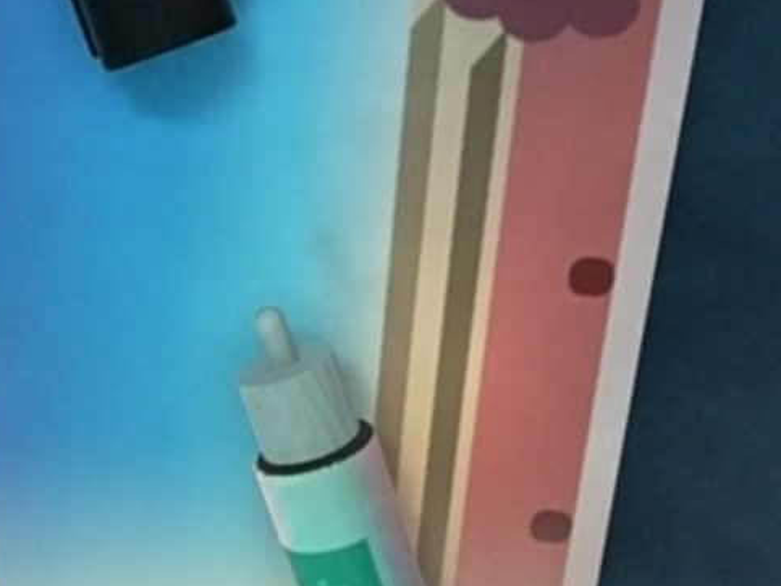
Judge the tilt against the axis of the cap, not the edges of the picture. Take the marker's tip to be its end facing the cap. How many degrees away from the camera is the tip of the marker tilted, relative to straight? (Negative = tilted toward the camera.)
-3°
